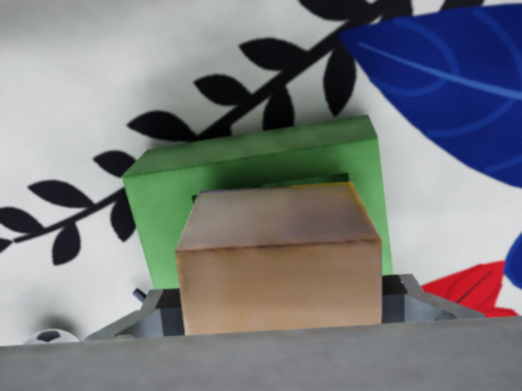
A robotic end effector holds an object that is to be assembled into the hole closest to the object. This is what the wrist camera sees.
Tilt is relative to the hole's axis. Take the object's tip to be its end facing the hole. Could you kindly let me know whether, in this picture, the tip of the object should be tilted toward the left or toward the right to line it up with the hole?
The tip should be tilted toward the right.
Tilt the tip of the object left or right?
Right
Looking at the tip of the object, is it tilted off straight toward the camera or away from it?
Away
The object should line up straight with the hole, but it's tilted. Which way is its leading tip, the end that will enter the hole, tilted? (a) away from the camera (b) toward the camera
a
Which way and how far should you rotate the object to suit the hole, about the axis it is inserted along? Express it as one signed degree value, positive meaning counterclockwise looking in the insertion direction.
+7°
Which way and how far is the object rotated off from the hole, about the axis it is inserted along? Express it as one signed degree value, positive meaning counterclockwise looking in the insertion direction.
-7°
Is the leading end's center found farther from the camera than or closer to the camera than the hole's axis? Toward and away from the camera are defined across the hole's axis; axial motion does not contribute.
Closer
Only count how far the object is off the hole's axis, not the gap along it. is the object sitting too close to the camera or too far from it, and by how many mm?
too close to the camera, 2.6 mm
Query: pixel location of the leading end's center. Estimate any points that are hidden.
x=279, y=256
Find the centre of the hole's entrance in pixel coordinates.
x=281, y=254
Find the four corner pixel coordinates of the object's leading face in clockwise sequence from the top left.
x=198, y=190, x=352, y=181, x=354, y=317, x=213, y=324
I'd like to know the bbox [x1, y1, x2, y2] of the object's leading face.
[198, 181, 354, 324]
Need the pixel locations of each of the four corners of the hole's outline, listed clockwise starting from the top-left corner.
x=191, y=195, x=348, y=172, x=367, y=311, x=223, y=326
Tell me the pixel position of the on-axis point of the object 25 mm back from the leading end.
x=280, y=285
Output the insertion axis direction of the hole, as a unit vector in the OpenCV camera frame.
[0.08, -0.37, 0.93]
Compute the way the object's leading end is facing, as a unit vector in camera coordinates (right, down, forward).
[0.01, -0.31, 0.95]
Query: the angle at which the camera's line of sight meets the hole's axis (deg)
28
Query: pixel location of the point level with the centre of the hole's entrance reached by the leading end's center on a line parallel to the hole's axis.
x=280, y=249
